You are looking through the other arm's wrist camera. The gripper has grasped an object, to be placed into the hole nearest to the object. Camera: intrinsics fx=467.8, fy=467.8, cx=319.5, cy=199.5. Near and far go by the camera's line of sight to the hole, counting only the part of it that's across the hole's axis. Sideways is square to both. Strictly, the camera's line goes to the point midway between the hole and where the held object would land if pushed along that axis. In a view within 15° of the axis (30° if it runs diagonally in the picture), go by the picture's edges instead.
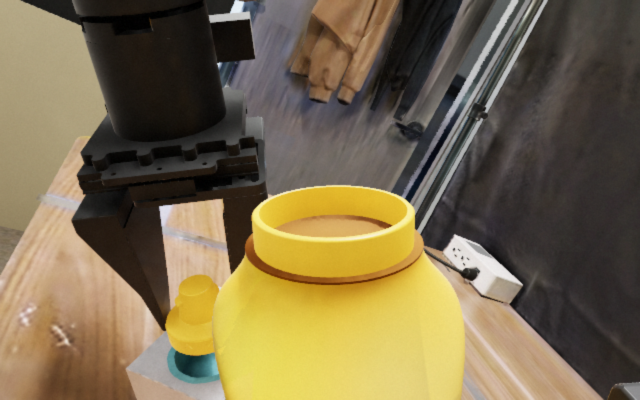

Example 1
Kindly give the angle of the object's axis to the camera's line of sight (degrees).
49°
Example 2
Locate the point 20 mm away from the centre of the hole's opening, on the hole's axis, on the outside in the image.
(203, 325)
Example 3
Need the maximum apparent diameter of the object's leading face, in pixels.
76 px
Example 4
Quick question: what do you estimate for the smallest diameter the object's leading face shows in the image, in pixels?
48 px
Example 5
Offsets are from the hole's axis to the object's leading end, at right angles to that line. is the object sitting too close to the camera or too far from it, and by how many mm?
too close to the camera, 17 mm
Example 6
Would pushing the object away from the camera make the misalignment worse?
No
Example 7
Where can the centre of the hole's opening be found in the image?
(209, 350)
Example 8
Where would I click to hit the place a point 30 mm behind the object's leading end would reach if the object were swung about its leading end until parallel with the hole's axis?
(195, 285)
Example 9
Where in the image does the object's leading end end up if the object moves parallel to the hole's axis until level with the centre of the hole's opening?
(216, 369)
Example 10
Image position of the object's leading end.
(206, 327)
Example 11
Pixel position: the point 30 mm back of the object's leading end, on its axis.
(195, 285)
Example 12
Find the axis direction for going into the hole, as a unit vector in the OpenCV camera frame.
[0.07, 0.88, 0.47]
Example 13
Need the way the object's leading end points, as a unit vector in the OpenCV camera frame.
[0.07, 0.88, 0.47]
